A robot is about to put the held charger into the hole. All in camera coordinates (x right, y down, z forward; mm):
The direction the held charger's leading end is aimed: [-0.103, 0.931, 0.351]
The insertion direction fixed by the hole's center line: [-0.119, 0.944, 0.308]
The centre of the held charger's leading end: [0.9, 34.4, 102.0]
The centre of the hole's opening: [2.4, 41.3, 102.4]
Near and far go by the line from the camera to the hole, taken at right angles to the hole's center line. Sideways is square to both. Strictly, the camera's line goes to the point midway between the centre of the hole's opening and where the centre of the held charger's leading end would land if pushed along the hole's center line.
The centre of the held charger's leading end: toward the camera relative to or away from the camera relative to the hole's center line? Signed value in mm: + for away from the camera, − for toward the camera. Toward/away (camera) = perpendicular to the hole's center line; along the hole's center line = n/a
1.5
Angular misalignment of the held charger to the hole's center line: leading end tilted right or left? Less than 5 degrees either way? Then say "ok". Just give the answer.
ok
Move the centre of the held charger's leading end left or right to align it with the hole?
right
